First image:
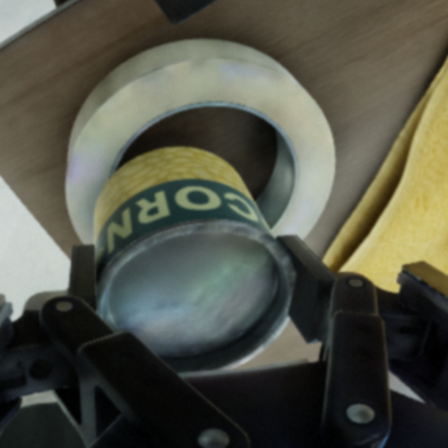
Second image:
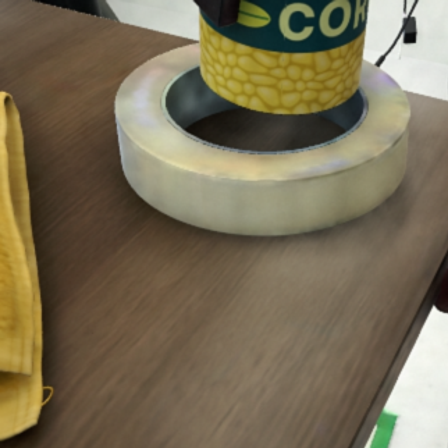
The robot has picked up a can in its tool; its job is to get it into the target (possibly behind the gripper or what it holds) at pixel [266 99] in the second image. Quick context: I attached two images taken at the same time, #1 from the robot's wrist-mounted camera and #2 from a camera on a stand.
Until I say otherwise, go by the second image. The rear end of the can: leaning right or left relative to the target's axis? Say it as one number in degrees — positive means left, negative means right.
-2
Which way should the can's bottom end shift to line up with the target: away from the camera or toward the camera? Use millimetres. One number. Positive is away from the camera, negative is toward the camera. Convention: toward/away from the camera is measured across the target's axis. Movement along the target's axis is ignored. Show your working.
The second image: leading end at [281, 71], target at [266, 99]
The first image: leading end at [172, 218], target at [206, 192]
Let g be the gap along the axis, d the offset away from the second image's camera, and s the offset to the right in the second image
s ≈ 6.0 mm
In the second image it looks 11.5 mm out along the axis: 0.88 g + 0.48 d = 11.5
In the first image it looks -15.9 mm across the axis (right is positive): -0.82 d - 0.57 s = -15.9
Solving: g = 4.8 mm, d = 15.2 mm
Answer: -15.2
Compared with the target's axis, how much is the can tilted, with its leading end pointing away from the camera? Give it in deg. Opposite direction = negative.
4
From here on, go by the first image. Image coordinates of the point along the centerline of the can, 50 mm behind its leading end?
[193, 299]
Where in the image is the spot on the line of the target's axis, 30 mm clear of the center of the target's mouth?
[221, 238]
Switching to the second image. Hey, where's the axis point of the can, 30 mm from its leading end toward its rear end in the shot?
[284, 3]
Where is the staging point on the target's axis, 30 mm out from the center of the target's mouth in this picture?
[265, 28]
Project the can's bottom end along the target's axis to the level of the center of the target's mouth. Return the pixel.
[281, 81]
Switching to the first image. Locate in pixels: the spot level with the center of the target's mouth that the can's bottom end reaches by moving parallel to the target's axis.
[171, 211]
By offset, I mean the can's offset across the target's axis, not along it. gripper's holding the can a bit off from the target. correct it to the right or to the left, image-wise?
to the right
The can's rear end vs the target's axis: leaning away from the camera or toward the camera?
Toward
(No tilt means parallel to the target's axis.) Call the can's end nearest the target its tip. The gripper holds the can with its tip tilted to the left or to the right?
The tip is tilted to the left.
